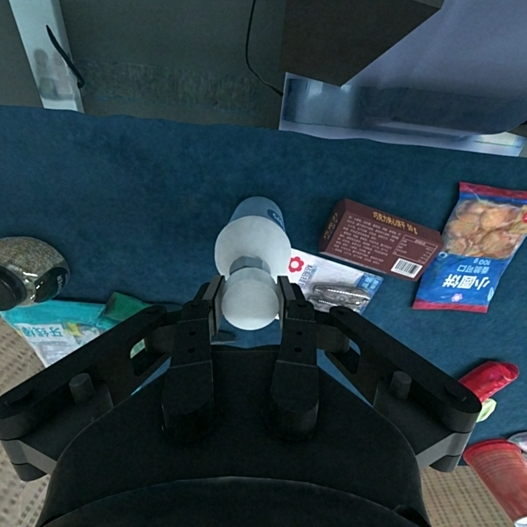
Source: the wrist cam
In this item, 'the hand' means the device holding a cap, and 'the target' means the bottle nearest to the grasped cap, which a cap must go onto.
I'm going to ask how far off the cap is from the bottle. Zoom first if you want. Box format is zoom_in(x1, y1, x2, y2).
zoom_in(190, 240, 300, 350)
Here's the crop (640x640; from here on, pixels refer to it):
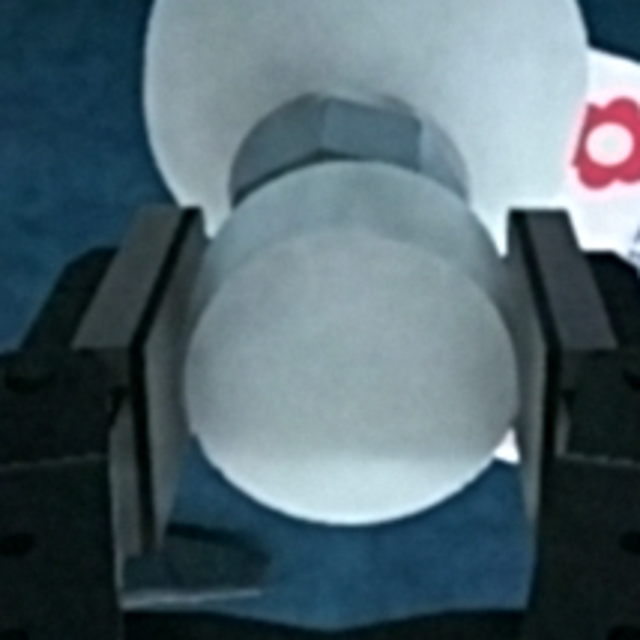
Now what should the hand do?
Swing the cap's tail end 2.8° left and 7.3° farther from the camera, pivoting on its leading end. Move the cap 2.3 mm left. Then guide it straight on.
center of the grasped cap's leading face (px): (353, 306)
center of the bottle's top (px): (340, 257)
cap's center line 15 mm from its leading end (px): (352, 374)
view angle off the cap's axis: 28.3°
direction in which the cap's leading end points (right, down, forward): [-0.04, -0.36, 0.93]
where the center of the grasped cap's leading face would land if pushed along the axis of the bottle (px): (359, 256)
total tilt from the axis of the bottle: 7.8°
